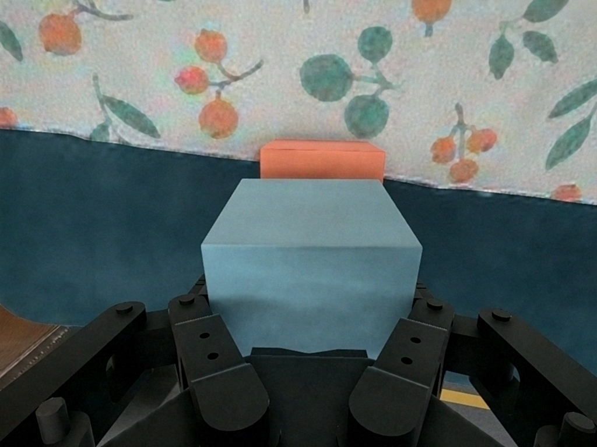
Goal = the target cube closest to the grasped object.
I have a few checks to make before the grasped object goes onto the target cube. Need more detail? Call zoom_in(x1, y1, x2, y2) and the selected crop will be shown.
zoom_in(130, 50, 440, 360)
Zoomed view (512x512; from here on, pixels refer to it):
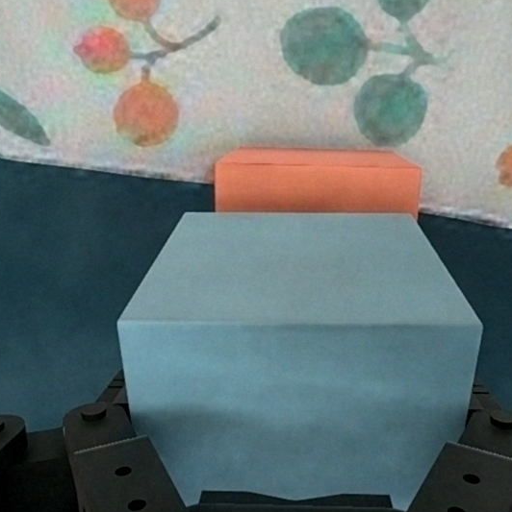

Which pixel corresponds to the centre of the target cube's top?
(313, 264)

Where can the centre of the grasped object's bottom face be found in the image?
(296, 312)

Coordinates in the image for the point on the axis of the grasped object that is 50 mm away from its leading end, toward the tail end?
(295, 407)

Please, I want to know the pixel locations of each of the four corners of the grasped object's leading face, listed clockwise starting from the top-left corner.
(184, 211), (411, 212), (391, 400), (199, 396)

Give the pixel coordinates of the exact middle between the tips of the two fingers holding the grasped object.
(295, 380)

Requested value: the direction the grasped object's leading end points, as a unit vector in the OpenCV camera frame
[0.03, -0.43, 0.90]

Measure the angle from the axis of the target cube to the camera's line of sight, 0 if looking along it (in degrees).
16.0°

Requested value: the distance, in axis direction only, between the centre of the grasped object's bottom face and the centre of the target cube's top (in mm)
16.2 mm

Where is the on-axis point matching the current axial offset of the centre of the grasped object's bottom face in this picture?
(314, 278)

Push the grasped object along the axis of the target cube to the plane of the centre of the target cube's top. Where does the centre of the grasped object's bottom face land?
(296, 296)

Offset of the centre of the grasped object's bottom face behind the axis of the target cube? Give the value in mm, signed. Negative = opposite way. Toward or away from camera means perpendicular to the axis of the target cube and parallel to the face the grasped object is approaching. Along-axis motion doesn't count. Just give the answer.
12.0

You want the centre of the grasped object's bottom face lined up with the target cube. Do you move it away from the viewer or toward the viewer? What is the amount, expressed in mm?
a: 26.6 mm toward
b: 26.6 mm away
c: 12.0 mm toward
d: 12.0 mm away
c

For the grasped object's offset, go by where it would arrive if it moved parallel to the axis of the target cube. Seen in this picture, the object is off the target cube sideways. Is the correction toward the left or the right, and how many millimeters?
Toward the right, 6.1 mm

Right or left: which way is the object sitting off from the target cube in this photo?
left

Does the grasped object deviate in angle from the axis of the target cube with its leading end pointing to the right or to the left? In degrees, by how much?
Left, 0.6°

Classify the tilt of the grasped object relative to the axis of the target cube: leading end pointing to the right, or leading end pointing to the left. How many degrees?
Left, 0.6°

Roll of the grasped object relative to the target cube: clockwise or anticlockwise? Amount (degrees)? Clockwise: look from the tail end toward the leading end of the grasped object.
Anticlockwise, 1.2°

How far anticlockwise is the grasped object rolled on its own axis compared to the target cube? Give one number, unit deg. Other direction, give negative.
1.2

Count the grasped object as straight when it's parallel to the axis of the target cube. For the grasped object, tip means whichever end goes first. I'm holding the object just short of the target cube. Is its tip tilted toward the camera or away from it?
Toward the camera.

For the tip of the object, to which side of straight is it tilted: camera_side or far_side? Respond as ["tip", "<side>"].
["tip", "camera_side"]

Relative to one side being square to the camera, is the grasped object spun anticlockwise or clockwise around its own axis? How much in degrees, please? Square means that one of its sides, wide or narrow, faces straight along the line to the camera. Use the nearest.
Clockwise, 0.3°
